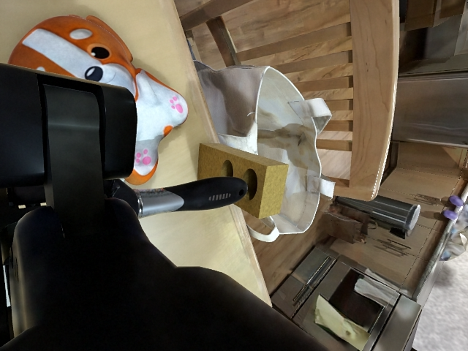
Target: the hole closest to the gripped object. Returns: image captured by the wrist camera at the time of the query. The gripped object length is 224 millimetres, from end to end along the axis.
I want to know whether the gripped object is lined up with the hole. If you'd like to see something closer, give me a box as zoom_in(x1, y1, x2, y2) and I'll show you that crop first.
zoom_in(140, 110, 280, 250)
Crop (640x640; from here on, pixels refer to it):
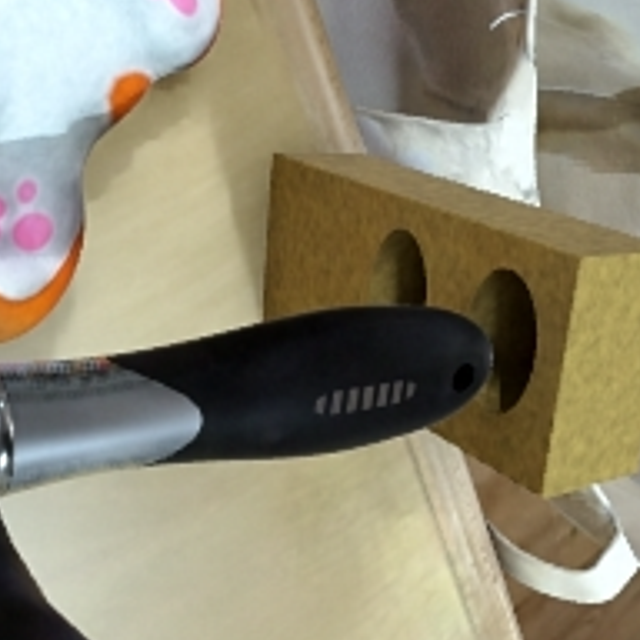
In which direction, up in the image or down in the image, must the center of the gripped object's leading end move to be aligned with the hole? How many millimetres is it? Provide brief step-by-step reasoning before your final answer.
Leading end at (487, 358), hole at (499, 342)
Gap along the axis ≈ 2.3 mm
Pushed straight in, it lands at (495, 357)
Its miss has a component of 14.6 px down in the image
Scale that way ≈ 4.45 px/mm
Offset = 14.6 / 4.45 = 3.3 mm
Answer: up, 3.3 mm
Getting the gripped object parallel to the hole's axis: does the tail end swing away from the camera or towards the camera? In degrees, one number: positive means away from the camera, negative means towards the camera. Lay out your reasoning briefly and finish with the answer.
If it were straight, the gripped object would be seen about 48° from end-on
It's seen about 46° from end-on
Its tail end leans 48 - 46 = 2° towards the camera, so its leading end points away from the camera
Answer: 2
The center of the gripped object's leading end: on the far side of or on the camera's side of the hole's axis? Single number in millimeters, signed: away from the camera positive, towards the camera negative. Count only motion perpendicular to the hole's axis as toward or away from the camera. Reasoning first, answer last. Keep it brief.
Leading end at (487, 358), hole at (499, 342)
Gap along the axis ≈ 2.3 mm
Pushed straight in, it lands at (495, 357)
Its miss has a component of 6.1 px away from the camera
Scale that way ≈ 3.01 px/mm
Offset = 6.1 / 3.01 = 2.0 mm
Answer: 2.0
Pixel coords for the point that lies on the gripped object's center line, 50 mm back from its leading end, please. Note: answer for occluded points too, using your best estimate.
(302, 388)
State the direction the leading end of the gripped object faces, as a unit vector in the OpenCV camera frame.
[0.75, -0.08, 0.65]
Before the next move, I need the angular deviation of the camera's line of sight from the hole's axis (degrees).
47°
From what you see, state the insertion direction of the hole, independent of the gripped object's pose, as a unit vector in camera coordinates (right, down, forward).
[0.77, -0.08, 0.63]
